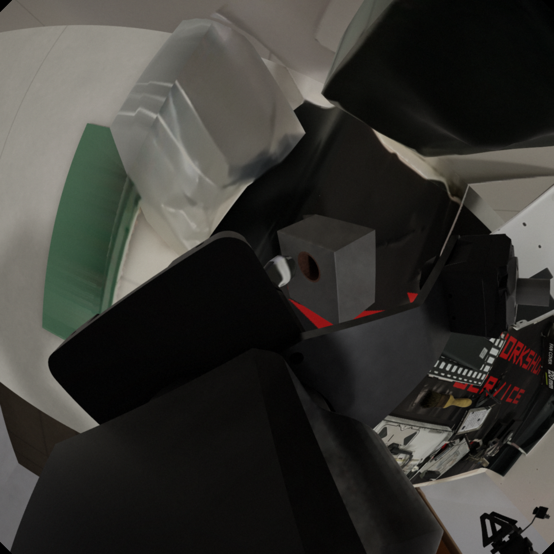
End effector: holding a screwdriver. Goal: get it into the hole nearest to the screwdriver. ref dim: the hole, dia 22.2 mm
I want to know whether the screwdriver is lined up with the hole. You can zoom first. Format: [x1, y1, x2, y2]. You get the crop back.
[240, 220, 340, 320]
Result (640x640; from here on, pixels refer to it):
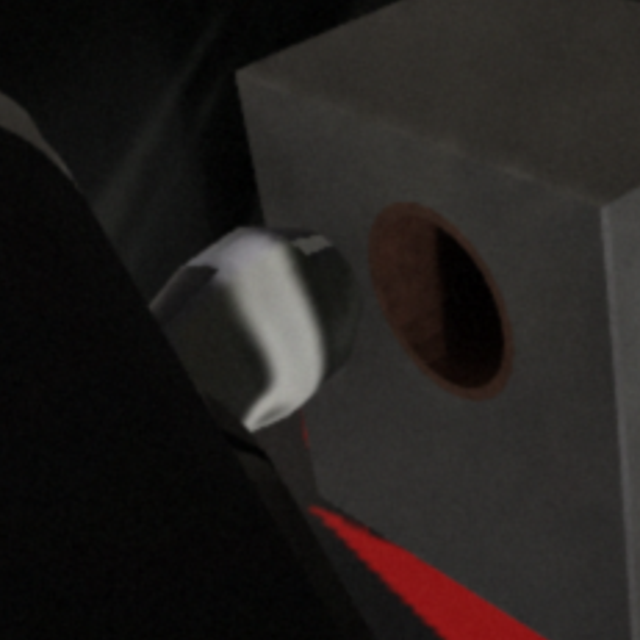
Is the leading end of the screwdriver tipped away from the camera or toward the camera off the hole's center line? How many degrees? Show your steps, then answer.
If it were straight, the screwdriver would be seen about 62° from end-on
It's seen about 56° from end-on
Its tail end leans 62 - 56 = 6° toward the camera, so its leading end points away from the camera
Answer: Away, 6°
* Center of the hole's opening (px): [438, 302]
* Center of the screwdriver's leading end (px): [316, 278]
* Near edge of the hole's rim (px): [485, 279]
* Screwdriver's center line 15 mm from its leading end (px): [226, 348]
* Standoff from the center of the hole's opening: 12.5 mm
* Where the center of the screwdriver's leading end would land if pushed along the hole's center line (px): [399, 235]
